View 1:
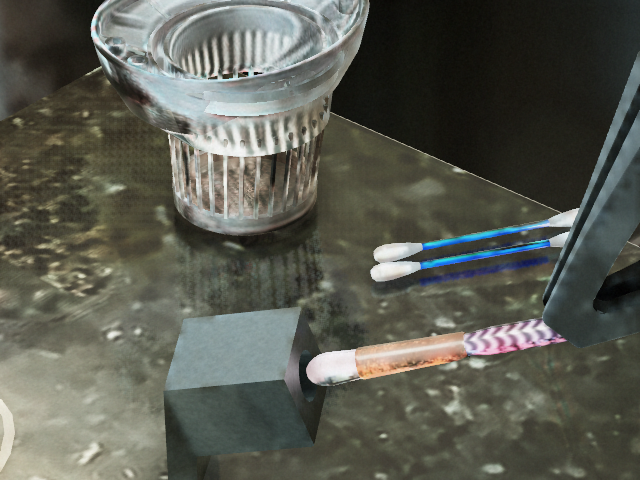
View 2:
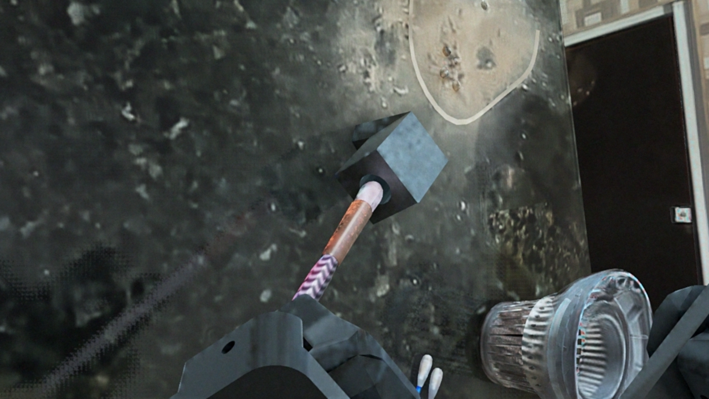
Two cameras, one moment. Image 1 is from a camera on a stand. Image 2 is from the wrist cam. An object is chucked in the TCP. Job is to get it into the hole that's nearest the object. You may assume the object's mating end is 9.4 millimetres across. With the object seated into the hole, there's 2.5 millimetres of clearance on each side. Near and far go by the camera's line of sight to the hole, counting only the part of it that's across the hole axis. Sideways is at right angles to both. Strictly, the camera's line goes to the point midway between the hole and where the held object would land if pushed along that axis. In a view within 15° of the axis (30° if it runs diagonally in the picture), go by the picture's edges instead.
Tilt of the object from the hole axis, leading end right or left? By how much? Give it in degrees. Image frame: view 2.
6° left
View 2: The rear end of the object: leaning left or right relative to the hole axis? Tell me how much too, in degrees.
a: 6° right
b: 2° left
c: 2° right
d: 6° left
a
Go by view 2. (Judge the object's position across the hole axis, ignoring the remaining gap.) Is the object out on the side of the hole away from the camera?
No
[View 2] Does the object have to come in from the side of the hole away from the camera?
No
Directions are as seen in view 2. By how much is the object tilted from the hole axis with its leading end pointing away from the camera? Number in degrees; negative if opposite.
-1
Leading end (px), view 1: [306, 373]
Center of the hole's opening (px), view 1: [307, 375]
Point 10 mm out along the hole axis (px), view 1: [341, 372]
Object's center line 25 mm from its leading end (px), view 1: [392, 358]
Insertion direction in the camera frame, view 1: [-0.94, 0.11, 0.33]
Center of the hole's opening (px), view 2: [375, 189]
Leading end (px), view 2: [376, 185]
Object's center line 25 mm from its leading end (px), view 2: [353, 223]
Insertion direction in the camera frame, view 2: [0.45, -0.53, 0.72]
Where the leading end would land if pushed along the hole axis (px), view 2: [377, 184]
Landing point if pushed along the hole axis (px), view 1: [303, 373]
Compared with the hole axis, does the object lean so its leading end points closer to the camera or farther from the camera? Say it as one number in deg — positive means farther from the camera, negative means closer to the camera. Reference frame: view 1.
-4
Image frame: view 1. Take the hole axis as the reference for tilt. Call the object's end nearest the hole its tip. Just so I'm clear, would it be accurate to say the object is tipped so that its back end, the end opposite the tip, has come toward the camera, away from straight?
No
